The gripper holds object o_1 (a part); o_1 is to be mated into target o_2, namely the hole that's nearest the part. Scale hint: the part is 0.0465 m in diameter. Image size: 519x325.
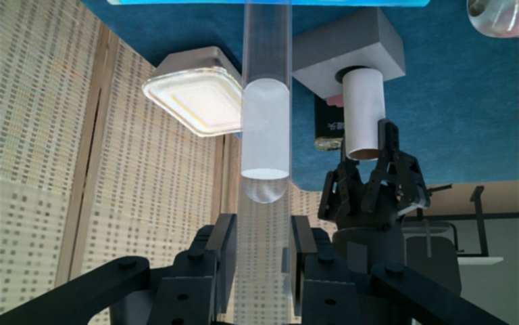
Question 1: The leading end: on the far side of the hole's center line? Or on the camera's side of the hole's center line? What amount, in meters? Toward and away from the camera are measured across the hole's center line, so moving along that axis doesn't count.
Hard to tell from this view: somewhere between 0.001 m to the camera's side and 0.010 m to the far side. A closer look or another angle would help.

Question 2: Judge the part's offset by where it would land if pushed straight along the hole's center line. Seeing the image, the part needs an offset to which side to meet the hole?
The left
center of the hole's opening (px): [354, 75]
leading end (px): [362, 78]
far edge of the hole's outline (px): [355, 85]
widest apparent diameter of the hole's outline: 40 px
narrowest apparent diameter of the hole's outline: 19 px
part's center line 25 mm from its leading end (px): [363, 97]
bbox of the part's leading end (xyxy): [342, 68, 382, 87]
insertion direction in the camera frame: [0.02, -0.96, 0.29]
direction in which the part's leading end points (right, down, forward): [0.02, -0.95, 0.30]
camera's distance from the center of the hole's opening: 50.9 cm
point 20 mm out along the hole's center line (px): [355, 90]
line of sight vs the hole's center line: 61°
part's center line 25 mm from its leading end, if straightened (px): [363, 97]
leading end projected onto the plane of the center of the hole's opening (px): [362, 76]
